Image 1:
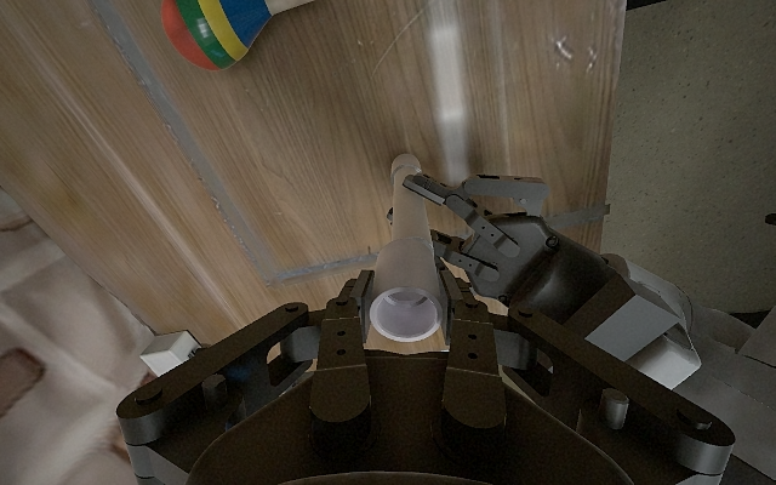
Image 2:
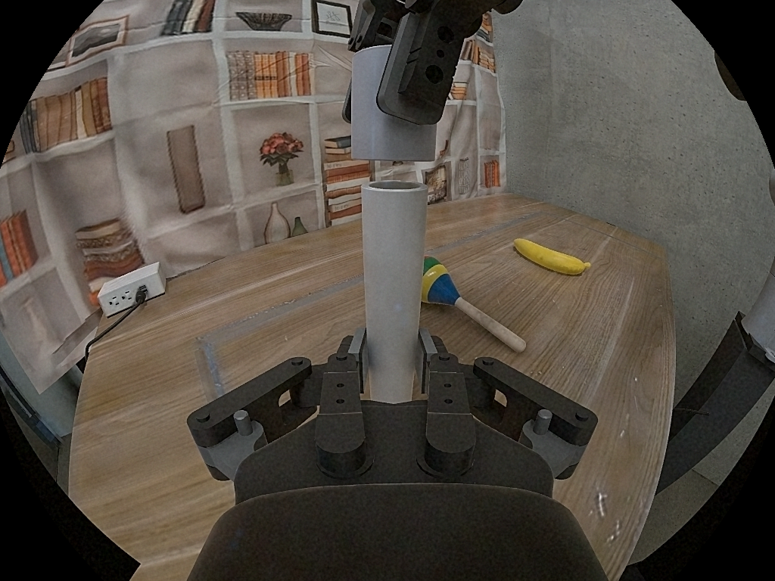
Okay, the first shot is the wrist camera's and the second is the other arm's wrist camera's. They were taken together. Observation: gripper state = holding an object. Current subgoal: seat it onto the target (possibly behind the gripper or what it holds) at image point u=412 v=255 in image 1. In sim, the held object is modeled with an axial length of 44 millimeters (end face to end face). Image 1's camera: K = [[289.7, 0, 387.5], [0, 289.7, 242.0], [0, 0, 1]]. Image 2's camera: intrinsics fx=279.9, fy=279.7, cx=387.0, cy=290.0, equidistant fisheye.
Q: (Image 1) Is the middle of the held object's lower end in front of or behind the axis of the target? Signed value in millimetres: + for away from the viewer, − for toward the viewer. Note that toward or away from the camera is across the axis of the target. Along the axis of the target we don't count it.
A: -1.8
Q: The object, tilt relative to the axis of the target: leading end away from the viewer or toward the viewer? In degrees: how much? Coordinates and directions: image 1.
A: Away, 2 degrees
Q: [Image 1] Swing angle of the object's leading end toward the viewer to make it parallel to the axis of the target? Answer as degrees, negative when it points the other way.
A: 2
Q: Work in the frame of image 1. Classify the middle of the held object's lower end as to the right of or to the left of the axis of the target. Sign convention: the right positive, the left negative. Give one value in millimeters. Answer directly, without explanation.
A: -4.4
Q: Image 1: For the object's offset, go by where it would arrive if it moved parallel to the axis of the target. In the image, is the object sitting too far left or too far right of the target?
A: Left
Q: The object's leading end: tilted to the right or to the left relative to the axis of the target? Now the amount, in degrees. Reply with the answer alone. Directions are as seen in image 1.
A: Right, 1 degree
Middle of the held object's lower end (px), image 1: (405, 263)
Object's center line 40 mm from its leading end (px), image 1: (405, 310)
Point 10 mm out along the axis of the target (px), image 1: (413, 265)
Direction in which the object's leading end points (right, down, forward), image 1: [0.05, -0.49, 0.87]
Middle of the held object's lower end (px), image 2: (393, 159)
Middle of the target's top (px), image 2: (394, 184)
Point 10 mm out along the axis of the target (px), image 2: (394, 160)
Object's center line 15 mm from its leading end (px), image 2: (394, 123)
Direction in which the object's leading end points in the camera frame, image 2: [-0.02, 0.87, 0.50]
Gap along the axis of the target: 10.2 mm
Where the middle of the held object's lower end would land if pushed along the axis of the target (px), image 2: (393, 182)
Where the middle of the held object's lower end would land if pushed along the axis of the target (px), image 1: (405, 253)
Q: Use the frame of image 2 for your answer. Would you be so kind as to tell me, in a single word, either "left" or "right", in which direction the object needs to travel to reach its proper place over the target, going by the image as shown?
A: right
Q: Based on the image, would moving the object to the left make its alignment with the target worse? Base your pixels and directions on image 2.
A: Yes
